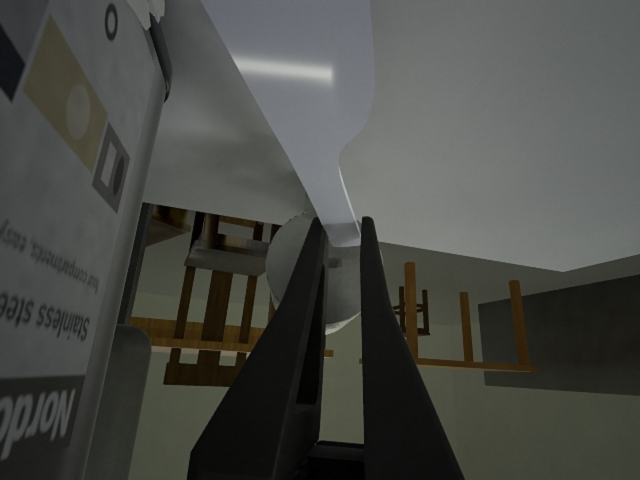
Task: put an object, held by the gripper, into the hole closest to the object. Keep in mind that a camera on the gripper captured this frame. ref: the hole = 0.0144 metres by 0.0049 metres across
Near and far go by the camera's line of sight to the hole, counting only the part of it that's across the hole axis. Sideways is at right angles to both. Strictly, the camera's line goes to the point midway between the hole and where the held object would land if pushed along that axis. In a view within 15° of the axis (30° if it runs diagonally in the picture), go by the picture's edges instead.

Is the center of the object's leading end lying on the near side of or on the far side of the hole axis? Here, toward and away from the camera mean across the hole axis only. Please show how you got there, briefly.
Leading end at (347, 244), hole at (325, 263)
Gap along the axis ≈ 7.6 mm
Pushed straight in, it lands at (345, 250)
Its miss has a component of 19.9 px to the far side
Scale that way ≈ 2.23 px/mm
Offset = 19.9 / 2.23 = 8.9 mm
Answer: far side
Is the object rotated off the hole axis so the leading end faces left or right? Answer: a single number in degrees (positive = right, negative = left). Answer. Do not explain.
+9
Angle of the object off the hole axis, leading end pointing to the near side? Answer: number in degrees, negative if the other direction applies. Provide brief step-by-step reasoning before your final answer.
Leading end at (347, 244)
50 mm back along its center line: (336, 205)
If it were straight, that would be at (372, 190)
The difference has a component of 25.3 px to the near side
At about 3.14 px/mm, that's 25.3 / 3.14 = 8.1 mm
Its rear end leans asin(8.1 / 50) = 9° that way, so its leading end points to the far side
Answer: -9
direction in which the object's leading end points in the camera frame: [0.13, 0.23, 0.96]
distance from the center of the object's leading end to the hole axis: 10.6 mm
